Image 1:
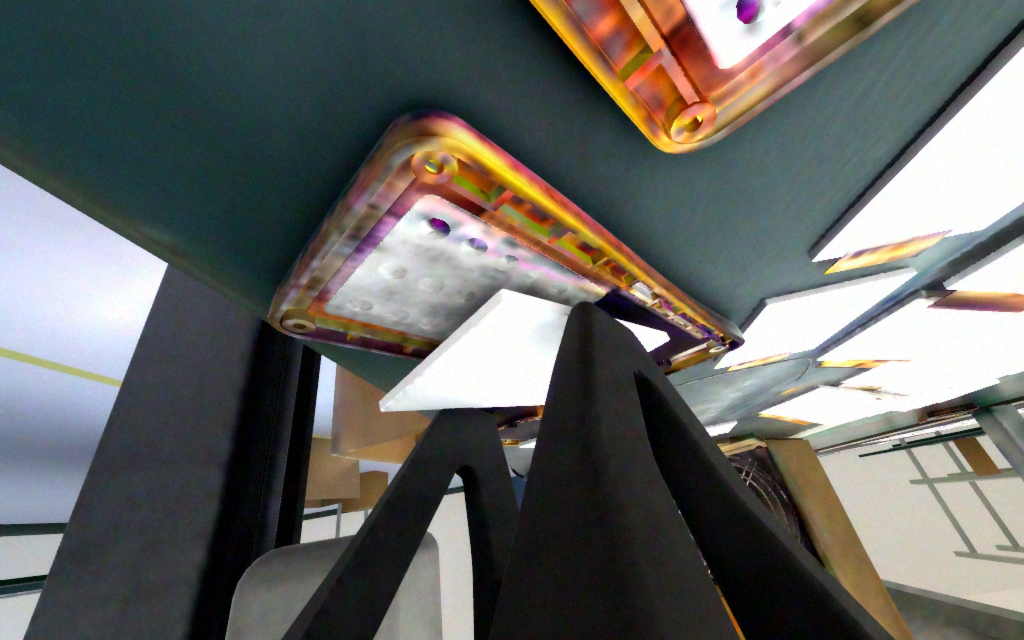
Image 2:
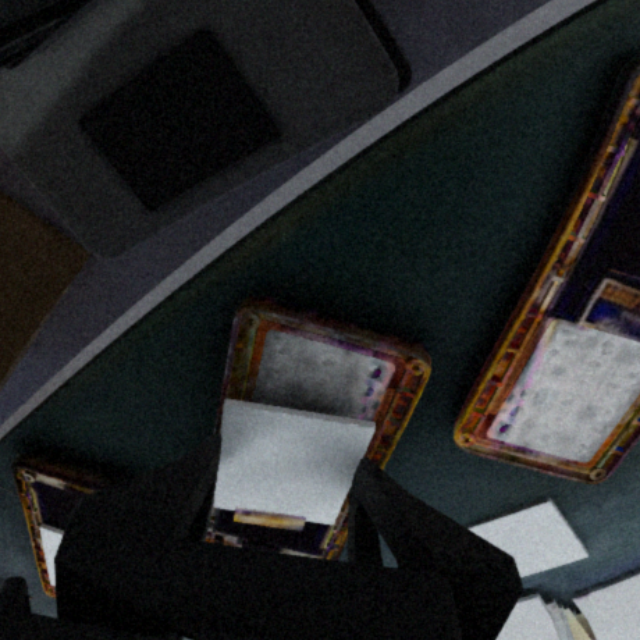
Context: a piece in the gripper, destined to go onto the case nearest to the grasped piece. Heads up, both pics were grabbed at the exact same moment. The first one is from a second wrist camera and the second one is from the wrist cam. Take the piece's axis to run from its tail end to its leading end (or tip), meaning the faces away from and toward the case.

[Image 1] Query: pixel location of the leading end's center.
(536, 362)
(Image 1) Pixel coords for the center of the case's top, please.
(567, 340)
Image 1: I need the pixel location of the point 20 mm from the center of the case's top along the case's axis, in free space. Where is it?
(586, 416)
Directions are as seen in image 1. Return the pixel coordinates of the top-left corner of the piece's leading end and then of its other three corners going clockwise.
(377, 401), (501, 286), (666, 331), (553, 397)
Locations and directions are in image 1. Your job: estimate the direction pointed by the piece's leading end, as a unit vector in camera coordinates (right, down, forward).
[-0.29, -0.84, 0.46]
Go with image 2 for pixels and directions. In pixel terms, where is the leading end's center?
(286, 466)
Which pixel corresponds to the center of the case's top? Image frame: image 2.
(290, 471)
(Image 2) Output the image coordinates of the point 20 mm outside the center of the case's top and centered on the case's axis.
(280, 521)
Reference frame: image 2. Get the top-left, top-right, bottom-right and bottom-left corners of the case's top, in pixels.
(231, 299), (440, 355), (329, 580), (193, 546)
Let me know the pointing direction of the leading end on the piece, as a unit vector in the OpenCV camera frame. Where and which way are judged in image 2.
[0.07, -0.79, 0.61]
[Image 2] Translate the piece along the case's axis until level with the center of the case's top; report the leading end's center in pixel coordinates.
(290, 448)
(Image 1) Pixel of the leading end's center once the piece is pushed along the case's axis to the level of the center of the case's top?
(531, 334)
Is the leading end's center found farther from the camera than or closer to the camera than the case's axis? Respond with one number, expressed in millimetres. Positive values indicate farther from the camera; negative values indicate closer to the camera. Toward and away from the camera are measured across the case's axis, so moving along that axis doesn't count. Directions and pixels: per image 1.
-7.8
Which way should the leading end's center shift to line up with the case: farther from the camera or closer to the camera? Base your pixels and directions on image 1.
farther
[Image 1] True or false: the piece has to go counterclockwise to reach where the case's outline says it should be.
False.
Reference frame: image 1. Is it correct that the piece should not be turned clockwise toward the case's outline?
No
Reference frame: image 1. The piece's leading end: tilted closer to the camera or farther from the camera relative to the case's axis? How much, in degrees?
closer, 1.7°
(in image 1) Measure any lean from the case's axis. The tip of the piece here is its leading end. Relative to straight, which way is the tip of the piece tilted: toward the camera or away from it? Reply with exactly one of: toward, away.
toward
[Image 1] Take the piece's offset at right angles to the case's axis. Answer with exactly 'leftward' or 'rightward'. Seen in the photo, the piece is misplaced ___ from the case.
leftward
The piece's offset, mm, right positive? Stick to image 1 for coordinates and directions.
-8.5 mm
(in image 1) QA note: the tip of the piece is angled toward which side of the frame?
Left
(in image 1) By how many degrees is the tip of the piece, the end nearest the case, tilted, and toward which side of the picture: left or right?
8.3° to the left
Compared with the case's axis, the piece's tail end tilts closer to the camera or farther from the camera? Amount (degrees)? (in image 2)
farther, 6.5°
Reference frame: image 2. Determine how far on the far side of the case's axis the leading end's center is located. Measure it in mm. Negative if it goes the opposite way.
-11.4
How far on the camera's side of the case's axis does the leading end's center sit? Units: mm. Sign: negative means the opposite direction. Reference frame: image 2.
11.4
